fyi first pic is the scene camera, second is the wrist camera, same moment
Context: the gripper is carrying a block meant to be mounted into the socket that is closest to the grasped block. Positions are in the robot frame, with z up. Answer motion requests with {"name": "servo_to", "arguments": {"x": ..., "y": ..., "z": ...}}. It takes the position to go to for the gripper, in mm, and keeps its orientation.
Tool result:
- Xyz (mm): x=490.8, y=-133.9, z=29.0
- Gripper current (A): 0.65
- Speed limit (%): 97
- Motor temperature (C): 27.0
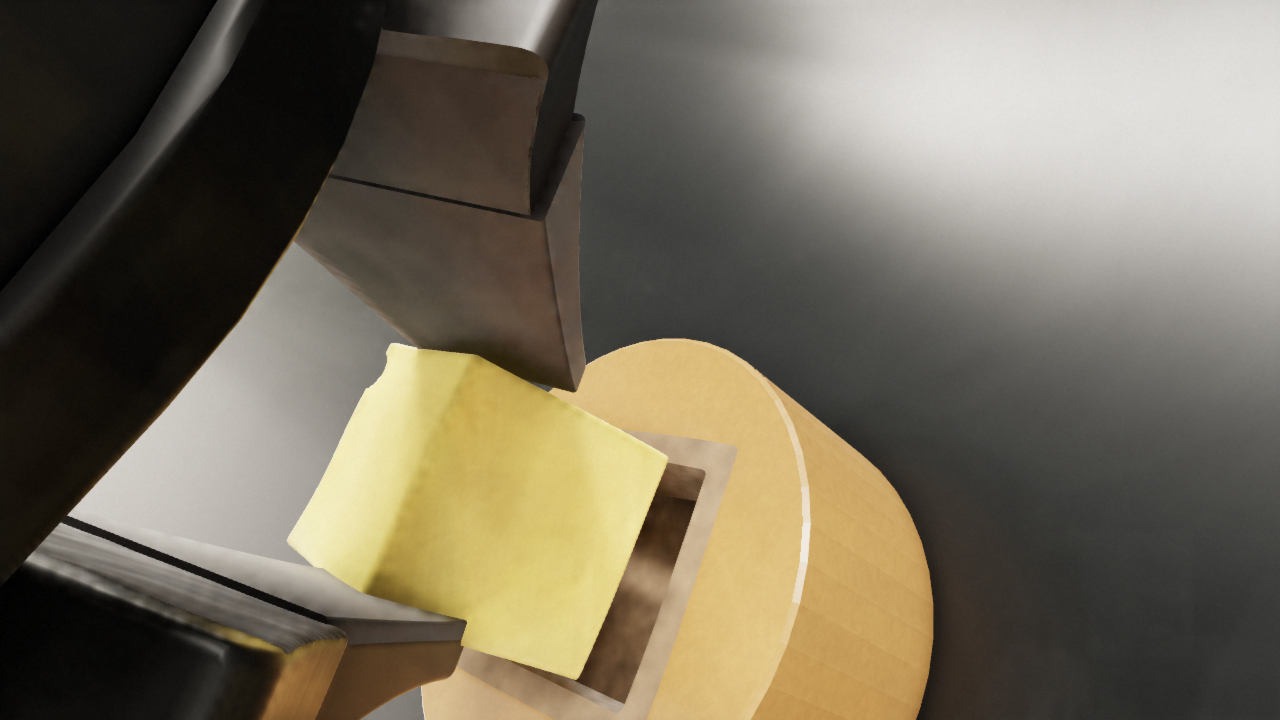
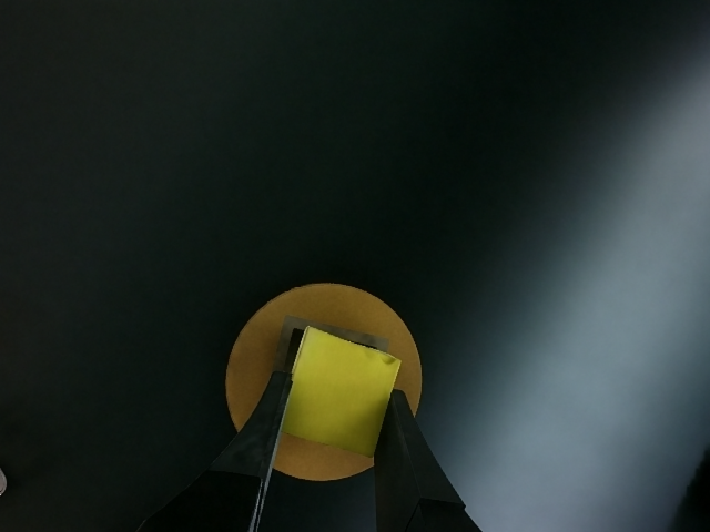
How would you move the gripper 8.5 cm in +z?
{"name": "servo_to", "arguments": {"x": 490.8, "y": -133.9, "z": 114.0}}
